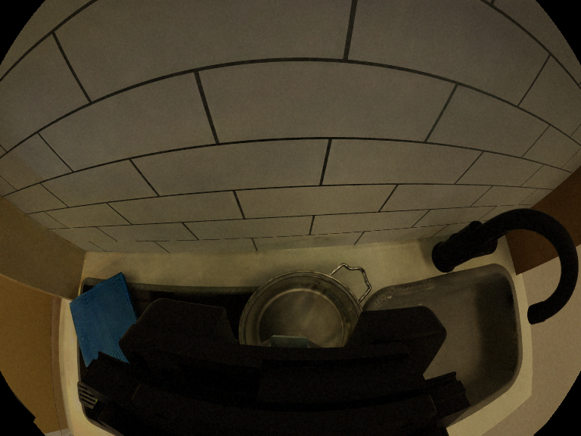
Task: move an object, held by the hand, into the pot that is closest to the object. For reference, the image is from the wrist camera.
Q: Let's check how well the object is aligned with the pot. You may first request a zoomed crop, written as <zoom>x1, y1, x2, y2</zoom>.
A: <zoom>210, 206, 440, 436</zoom>
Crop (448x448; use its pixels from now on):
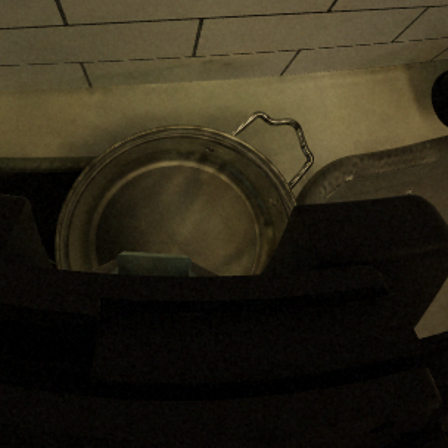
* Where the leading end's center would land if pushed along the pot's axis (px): [152, 280]
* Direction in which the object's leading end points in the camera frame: [-0.01, 0.45, 0.90]
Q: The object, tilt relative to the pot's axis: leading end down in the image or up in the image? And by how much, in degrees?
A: Can't tell exactly from this view: somewhere between 41° up and 33° down. I'd look again from closer, or from another side.
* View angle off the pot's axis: 4°
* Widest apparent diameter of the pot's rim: 240 px
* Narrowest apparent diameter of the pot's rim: 228 px
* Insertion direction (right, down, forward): [-0.01, 0.45, 0.90]
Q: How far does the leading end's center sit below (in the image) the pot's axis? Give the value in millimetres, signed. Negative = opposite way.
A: 14
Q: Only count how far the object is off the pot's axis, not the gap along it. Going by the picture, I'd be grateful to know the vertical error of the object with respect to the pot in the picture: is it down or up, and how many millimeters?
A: Down, 14 mm
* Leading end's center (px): [152, 282]
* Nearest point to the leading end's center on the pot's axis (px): [183, 246]
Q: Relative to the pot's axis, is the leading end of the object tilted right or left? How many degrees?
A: Hard to tell from this view: somewhere between 56° left and 19° right. I'd look again from closer, or from another side.
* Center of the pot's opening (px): [182, 245]
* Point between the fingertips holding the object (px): [149, 270]
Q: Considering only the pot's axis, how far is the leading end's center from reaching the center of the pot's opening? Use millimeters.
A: Can't tell exactly from nearly end-on: probably 0 to 10 mm. A side view would settle it.
